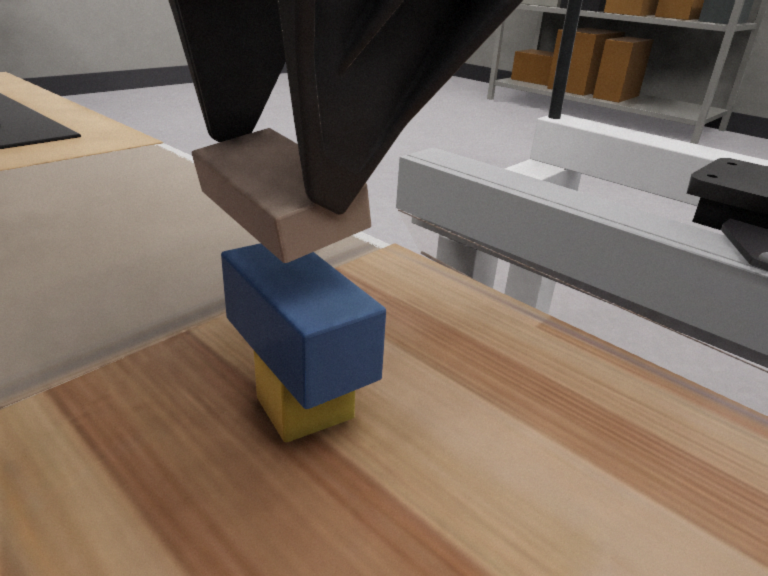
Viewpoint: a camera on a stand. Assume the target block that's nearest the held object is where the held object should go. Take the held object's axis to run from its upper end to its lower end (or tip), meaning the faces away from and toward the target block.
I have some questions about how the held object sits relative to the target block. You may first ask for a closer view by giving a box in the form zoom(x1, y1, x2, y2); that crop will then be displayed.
zoom(80, 110, 450, 480)
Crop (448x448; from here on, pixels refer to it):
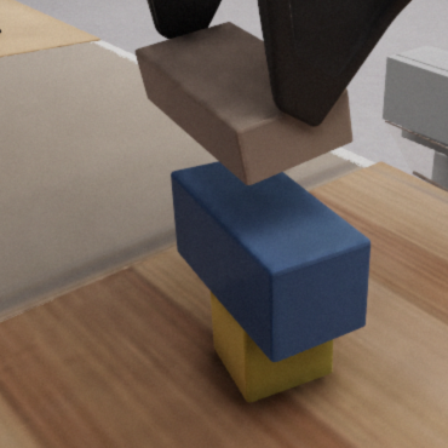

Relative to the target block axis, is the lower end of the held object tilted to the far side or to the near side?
Far side

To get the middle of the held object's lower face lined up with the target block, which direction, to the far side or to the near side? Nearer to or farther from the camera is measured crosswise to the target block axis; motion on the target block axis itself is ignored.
Near side

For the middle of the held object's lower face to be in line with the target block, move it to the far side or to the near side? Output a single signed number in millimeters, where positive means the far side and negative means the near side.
-6.1

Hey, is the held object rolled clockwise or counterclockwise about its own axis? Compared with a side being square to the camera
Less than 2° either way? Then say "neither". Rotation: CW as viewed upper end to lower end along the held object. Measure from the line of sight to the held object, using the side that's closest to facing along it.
Counterclockwise

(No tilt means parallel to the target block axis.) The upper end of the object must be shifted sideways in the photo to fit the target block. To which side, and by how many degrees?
Right, 9°
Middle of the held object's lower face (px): (242, 117)
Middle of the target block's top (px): (263, 202)
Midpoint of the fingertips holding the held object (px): (229, 75)
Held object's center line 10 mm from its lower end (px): (234, 81)
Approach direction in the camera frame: [-0.06, 0.87, 0.49]
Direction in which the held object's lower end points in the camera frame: [0.08, 0.81, 0.58]
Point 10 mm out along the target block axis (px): (263, 167)
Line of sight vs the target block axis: 62°
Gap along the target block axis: 21.0 mm
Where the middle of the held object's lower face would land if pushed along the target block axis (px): (244, 191)
